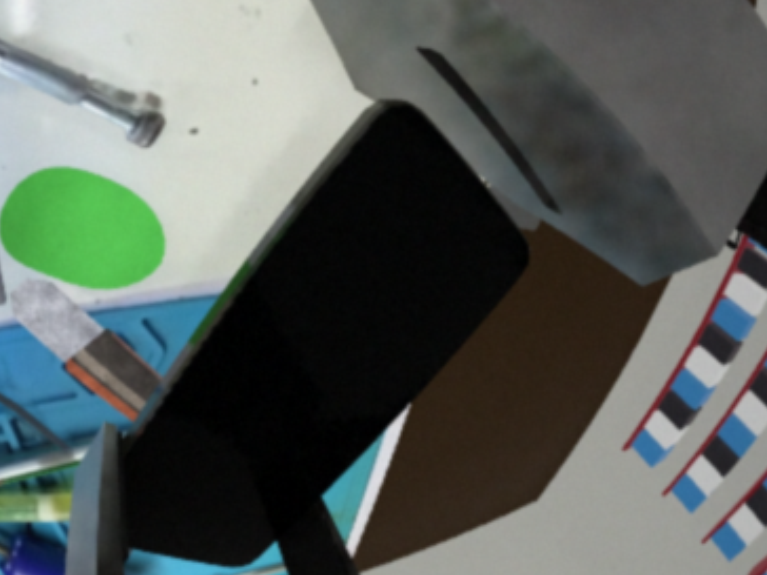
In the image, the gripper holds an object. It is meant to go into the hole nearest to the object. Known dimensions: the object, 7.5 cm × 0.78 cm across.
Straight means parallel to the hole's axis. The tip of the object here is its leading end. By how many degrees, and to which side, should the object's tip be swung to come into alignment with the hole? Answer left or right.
2 degrees, left

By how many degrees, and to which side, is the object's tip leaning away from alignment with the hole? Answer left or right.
2 degrees, right

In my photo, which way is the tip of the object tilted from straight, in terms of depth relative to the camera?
Away from the camera

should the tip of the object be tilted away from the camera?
no

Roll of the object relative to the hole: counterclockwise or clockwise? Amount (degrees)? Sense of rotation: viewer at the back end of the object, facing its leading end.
counterclockwise, 5°

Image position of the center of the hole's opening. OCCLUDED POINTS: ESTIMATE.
(505, 142)

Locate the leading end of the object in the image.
(477, 178)

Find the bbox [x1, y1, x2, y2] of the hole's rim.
[415, 47, 562, 215]

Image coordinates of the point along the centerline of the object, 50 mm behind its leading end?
(366, 314)

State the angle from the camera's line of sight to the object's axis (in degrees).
75°

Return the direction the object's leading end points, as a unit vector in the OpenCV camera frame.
[0.61, -0.74, -0.29]

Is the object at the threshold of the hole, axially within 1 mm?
no

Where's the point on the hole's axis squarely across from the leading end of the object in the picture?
(477, 178)

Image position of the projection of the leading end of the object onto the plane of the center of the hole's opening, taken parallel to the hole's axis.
(505, 142)
